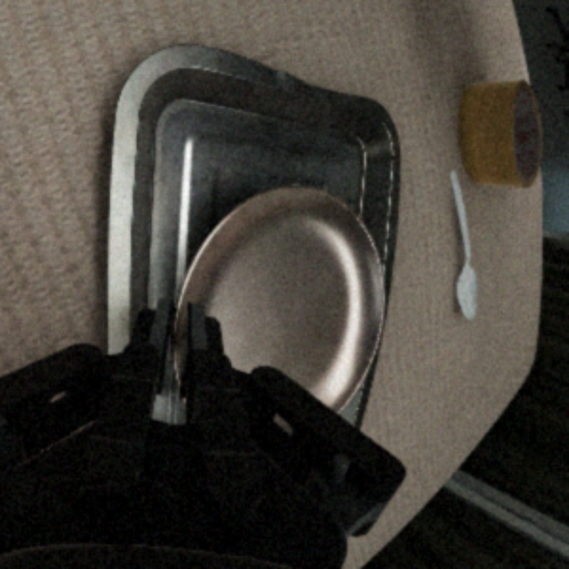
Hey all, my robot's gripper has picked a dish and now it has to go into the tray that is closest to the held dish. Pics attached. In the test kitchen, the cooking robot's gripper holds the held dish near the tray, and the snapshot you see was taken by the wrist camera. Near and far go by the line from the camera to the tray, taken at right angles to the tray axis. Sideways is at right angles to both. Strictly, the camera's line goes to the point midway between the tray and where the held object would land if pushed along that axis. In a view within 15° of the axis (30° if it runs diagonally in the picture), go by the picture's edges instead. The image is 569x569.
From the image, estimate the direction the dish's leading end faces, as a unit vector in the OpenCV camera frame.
[-0.44, -0.07, 0.90]
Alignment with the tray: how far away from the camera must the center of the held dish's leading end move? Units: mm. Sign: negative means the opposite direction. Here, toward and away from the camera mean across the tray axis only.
+1
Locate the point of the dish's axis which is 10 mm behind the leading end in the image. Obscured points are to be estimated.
[295, 326]
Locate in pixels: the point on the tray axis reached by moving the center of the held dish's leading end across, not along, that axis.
[285, 321]
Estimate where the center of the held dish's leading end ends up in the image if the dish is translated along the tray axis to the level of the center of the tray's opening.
[277, 319]
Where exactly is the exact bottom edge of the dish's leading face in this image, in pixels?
[243, 416]
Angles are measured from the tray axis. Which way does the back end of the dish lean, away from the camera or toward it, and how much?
Toward the camera, 2 degrees.
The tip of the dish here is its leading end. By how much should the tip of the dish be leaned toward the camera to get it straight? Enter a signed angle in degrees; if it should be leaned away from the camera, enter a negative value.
2°
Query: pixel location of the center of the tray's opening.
[279, 318]
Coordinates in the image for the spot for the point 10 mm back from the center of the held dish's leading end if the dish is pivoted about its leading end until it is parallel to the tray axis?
[295, 327]
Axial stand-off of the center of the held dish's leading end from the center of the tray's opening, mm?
5 mm
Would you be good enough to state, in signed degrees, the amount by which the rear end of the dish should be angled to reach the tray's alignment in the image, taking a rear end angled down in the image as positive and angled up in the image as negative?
+4°
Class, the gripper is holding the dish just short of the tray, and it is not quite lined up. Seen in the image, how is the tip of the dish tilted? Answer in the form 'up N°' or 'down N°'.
down 4°
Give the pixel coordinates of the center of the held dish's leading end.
[283, 322]
